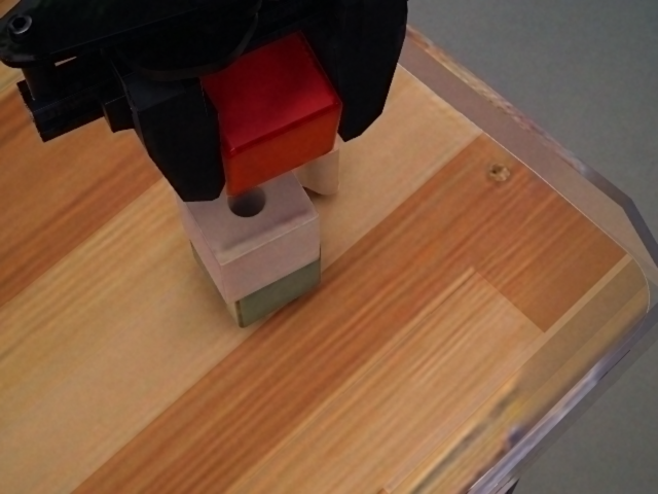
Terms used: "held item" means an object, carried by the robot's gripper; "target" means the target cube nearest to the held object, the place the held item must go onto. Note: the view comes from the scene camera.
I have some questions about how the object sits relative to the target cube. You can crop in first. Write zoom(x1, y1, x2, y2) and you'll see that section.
zoom(70, 70, 470, 470)
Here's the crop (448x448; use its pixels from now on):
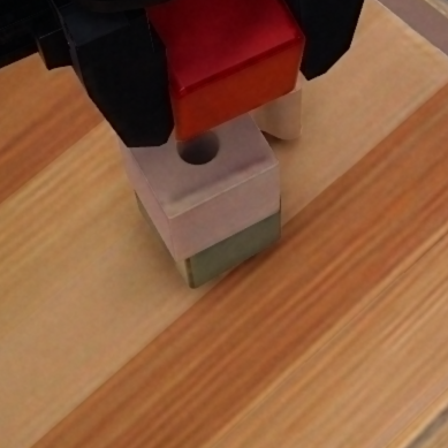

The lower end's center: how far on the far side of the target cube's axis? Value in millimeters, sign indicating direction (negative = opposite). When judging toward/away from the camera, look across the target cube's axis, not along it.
2.4

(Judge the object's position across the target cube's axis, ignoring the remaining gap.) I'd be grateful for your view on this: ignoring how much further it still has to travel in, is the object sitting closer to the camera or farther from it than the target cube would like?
farther

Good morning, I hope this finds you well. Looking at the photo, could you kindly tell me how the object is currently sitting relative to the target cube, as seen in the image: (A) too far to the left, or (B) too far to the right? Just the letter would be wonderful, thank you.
B

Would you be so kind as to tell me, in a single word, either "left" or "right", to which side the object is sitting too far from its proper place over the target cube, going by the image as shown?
right

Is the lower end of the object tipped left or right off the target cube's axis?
Left

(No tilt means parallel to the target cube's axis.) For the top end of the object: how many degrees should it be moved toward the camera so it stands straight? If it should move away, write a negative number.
-8°
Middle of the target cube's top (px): (196, 142)
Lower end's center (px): (206, 60)
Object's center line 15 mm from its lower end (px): (207, 32)
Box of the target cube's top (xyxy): [111, 68, 282, 220]
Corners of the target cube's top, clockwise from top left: (111, 122), (223, 68), (282, 162), (167, 220)
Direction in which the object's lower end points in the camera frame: [-0.08, 0.30, 0.95]
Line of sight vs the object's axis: 23°
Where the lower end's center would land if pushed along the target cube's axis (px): (214, 131)
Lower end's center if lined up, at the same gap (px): (186, 72)
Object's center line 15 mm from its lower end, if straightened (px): (202, 24)
